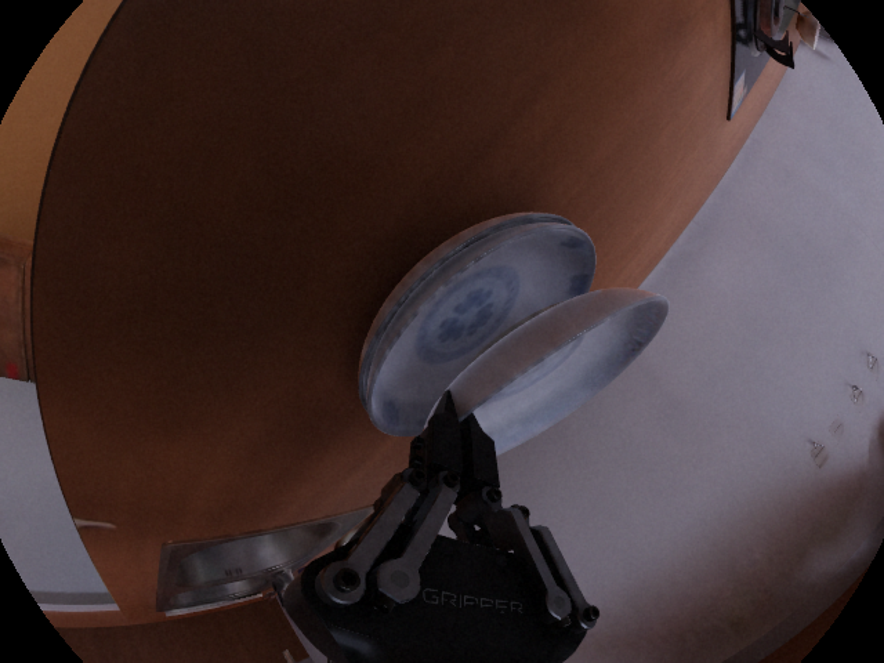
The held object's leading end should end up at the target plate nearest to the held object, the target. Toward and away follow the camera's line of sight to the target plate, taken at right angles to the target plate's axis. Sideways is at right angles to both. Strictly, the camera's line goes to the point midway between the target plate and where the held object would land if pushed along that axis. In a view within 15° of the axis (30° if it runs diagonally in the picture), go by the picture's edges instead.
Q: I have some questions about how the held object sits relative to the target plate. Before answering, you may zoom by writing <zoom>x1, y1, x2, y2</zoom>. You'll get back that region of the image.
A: <zoom>240, 80, 670, 510</zoom>
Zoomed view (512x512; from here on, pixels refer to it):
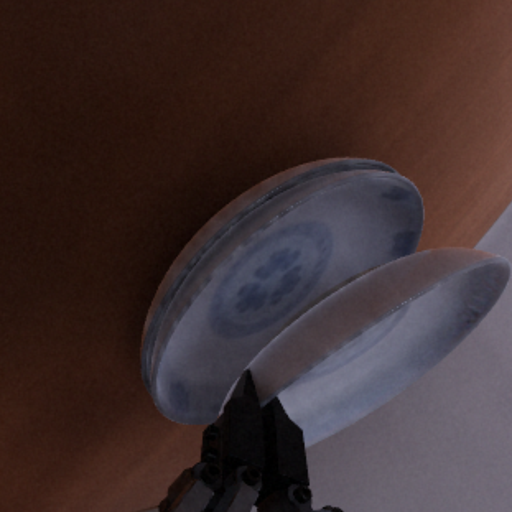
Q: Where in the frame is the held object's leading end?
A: (340, 331)
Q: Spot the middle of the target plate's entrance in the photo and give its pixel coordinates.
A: (307, 321)
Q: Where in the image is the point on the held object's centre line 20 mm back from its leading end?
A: (357, 357)
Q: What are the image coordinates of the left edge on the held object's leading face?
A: (259, 386)
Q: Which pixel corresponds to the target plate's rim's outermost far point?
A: (339, 353)
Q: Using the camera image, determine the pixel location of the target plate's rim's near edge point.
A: (238, 253)
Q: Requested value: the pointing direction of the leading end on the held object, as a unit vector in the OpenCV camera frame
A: [-0.43, -0.75, 0.51]
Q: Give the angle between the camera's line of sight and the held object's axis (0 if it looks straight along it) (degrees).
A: 71
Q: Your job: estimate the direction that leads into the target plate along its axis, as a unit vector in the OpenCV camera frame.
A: [-0.54, -0.67, 0.51]
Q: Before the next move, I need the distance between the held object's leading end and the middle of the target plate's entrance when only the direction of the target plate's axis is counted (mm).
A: 14.7
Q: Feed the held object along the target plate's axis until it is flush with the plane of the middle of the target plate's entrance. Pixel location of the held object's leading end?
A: (325, 315)
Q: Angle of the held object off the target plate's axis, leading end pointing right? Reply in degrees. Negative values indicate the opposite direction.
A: 8
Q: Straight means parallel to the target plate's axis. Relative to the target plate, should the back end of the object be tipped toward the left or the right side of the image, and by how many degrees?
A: Toward the right side, 8 degrees
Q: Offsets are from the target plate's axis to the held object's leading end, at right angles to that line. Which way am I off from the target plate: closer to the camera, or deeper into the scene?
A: Deeper into the scene.
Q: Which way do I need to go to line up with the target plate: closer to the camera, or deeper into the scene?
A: Closer to the camera.
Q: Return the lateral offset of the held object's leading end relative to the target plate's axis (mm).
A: 15.6
